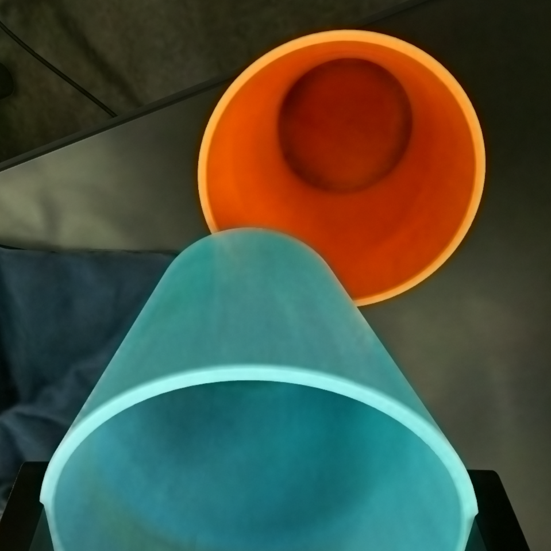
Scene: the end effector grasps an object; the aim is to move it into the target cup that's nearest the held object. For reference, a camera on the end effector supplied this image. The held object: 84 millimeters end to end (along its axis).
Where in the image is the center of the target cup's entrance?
(332, 184)
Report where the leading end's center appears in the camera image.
(247, 311)
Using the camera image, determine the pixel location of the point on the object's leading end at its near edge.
(271, 227)
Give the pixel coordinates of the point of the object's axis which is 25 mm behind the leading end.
(247, 358)
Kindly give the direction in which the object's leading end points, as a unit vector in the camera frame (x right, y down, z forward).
[0.08, -0.52, 0.85]
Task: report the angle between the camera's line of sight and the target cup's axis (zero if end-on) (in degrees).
16 degrees
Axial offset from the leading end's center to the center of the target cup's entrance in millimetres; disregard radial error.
13 mm
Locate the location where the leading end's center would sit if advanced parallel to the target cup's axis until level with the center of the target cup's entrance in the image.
(254, 292)
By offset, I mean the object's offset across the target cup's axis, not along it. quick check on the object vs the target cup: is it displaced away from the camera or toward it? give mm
away from the camera, 40 mm
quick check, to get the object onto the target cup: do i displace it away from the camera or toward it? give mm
toward the camera, 40 mm
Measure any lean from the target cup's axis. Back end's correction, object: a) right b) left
b
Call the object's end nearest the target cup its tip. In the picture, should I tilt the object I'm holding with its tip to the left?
No
